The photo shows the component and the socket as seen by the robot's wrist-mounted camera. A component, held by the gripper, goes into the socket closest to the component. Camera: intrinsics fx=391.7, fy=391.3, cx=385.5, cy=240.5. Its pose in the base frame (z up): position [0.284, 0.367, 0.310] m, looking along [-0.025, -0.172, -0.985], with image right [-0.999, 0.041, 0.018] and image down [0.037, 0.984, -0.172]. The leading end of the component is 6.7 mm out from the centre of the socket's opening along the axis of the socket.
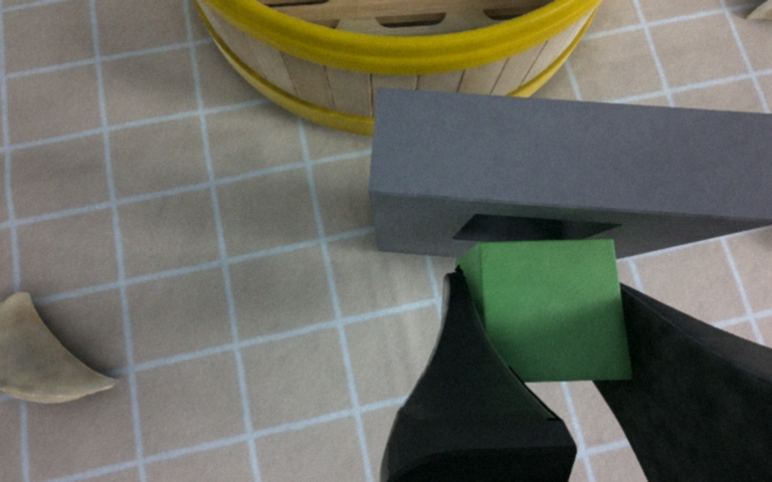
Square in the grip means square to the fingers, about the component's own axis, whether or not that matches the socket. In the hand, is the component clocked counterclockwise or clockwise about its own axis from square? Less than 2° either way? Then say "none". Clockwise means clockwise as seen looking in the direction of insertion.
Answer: none

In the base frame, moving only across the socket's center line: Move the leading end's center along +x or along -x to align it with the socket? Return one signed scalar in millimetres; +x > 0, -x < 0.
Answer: -2.5

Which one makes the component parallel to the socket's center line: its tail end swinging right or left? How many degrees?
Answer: left, 6°

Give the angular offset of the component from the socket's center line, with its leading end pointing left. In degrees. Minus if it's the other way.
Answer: 6

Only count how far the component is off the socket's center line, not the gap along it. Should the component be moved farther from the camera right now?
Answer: Yes

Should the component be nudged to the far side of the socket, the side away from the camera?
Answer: Yes

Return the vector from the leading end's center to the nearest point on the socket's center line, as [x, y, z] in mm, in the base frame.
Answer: [-2.5, 0.3, -6.6]

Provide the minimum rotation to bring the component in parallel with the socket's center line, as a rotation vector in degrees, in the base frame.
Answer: [-1, 0, -6]

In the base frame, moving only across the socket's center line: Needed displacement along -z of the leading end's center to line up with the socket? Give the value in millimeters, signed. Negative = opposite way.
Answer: 6.6

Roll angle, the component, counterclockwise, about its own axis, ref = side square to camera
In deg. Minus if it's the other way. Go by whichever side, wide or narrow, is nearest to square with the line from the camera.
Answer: -19

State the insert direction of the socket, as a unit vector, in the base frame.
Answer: [-0.12, -0.99, 0.00]

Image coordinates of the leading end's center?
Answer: (523, 250)

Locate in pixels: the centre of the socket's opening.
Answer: (523, 232)

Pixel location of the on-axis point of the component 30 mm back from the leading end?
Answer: (533, 356)

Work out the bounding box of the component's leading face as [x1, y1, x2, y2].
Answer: [454, 237, 614, 259]

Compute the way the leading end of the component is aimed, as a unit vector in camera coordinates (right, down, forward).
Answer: [-0.03, -0.98, 0.19]

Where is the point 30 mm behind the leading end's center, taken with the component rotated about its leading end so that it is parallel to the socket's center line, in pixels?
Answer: (521, 355)

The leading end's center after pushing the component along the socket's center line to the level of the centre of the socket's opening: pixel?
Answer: (523, 228)

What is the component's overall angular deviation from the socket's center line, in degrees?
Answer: 6°
